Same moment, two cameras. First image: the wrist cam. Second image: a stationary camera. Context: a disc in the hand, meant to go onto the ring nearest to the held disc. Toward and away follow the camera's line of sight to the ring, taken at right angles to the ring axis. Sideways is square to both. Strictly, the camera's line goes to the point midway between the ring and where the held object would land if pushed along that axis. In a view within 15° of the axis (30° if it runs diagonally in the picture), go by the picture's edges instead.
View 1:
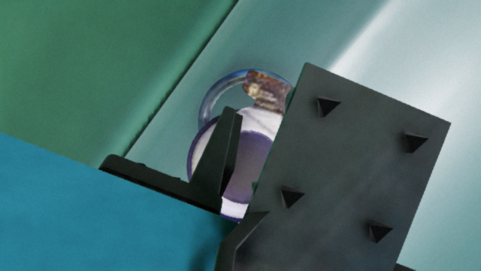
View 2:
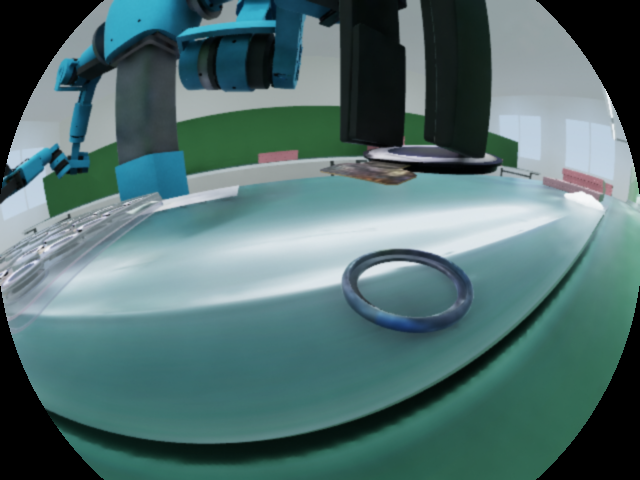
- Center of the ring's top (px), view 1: (252, 124)
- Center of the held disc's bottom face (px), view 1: (252, 149)
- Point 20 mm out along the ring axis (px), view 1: (254, 140)
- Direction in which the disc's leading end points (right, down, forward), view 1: [-0.02, -0.22, 0.98]
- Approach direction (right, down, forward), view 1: [-0.01, -0.35, 0.94]
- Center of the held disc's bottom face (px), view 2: (421, 162)
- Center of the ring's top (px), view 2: (409, 275)
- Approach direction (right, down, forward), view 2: [0.05, 0.92, 0.38]
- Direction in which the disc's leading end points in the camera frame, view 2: [0.14, 0.87, 0.47]
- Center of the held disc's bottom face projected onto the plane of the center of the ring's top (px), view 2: (409, 281)
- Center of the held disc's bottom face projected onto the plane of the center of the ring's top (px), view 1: (249, 116)

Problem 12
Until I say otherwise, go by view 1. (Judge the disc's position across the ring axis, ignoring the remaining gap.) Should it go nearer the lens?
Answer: No

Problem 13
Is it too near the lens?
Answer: Yes

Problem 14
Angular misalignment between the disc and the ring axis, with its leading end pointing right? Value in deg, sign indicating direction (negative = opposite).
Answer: -1

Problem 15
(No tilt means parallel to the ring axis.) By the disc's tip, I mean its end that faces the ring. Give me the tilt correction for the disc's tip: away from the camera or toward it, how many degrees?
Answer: Toward the camera, 7°

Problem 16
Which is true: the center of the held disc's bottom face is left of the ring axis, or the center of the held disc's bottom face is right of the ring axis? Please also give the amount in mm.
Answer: Left, 0.9 mm

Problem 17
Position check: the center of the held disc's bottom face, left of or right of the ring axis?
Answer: Left
